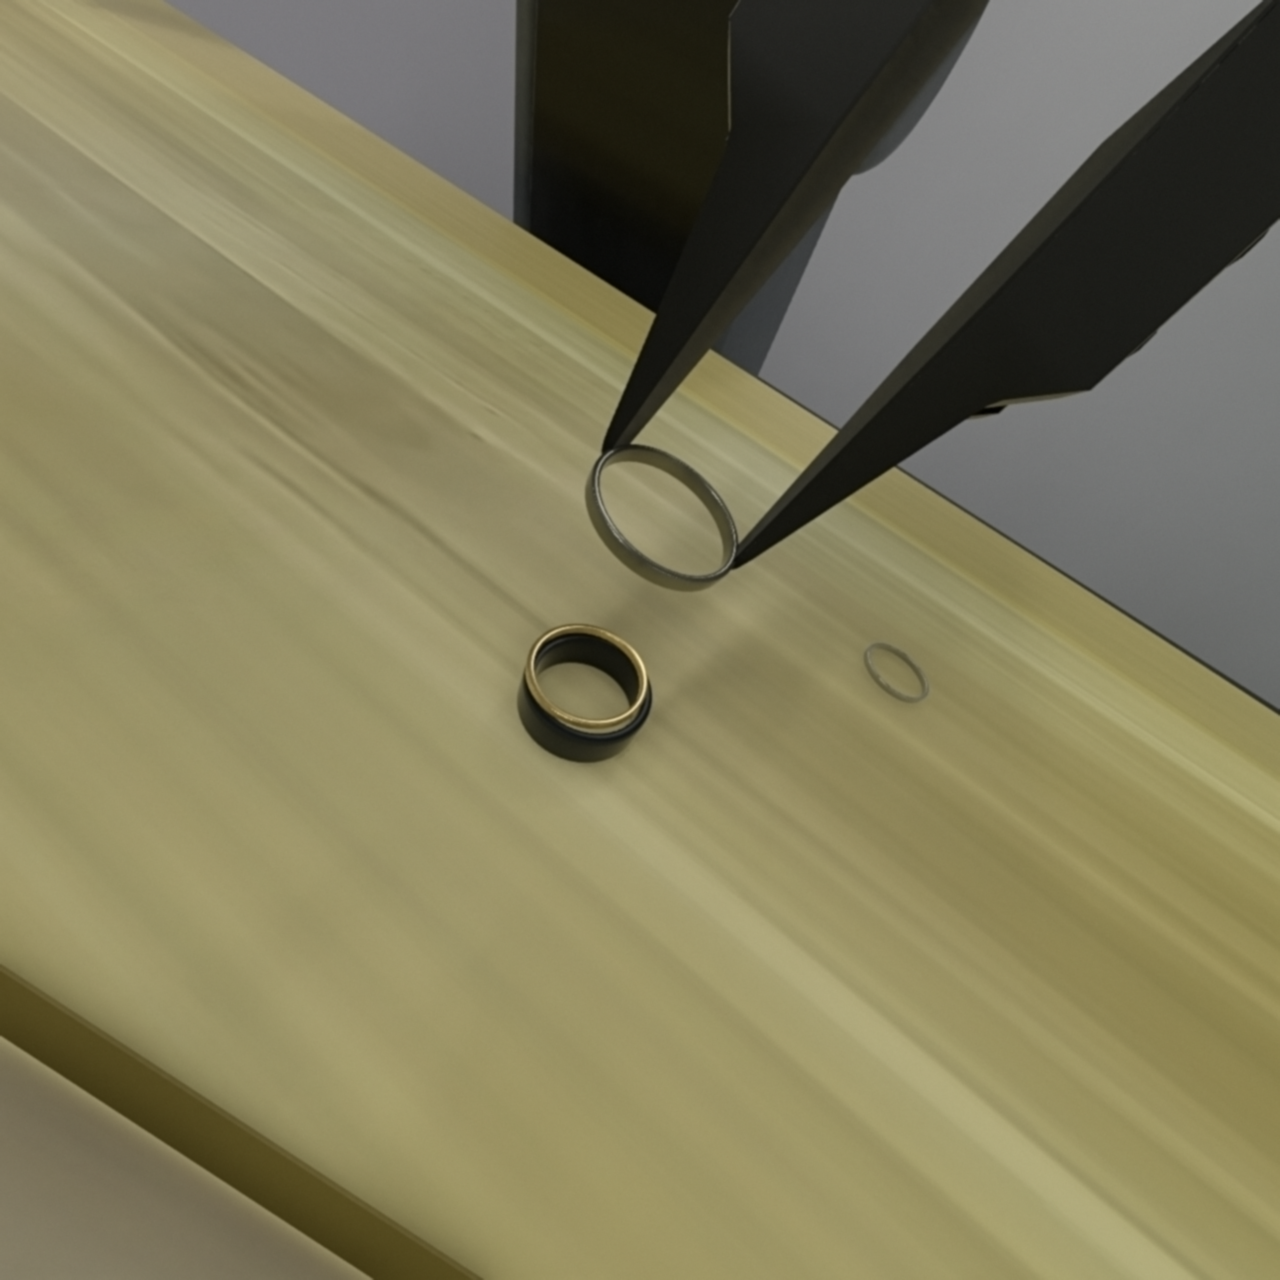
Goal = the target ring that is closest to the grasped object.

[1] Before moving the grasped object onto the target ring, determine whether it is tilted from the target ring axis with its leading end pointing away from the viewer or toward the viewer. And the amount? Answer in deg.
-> 6.6 degrees away
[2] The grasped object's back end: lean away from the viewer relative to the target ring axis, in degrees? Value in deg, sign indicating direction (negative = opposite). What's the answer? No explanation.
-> -6.6
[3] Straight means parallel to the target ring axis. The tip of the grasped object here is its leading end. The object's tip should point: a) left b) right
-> b
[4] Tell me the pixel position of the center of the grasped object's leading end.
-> (660, 521)
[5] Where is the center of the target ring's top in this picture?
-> (589, 669)
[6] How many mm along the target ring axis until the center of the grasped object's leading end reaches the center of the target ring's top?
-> 32.0 mm
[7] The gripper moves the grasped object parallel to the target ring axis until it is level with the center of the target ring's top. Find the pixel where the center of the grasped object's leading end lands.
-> (592, 669)
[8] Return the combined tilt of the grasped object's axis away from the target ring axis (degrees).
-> 13.3
